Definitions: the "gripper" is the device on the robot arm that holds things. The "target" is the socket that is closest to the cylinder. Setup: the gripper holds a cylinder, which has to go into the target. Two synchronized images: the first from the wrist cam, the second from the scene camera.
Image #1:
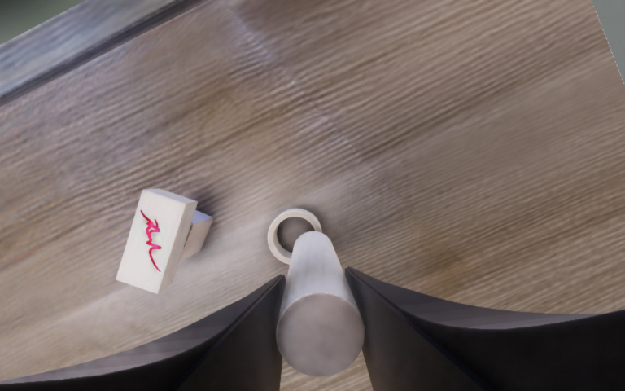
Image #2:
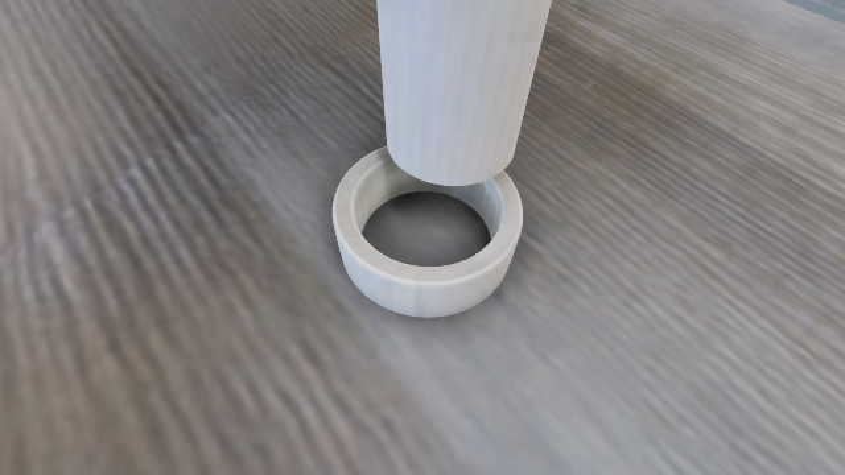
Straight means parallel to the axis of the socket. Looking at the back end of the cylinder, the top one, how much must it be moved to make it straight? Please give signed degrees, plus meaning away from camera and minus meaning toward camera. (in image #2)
-1.5°
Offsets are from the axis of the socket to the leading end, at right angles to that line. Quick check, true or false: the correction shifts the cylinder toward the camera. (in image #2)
True
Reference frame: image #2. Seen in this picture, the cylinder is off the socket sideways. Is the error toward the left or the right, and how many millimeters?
Toward the right, 4 mm
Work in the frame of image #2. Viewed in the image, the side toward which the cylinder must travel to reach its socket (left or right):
Left
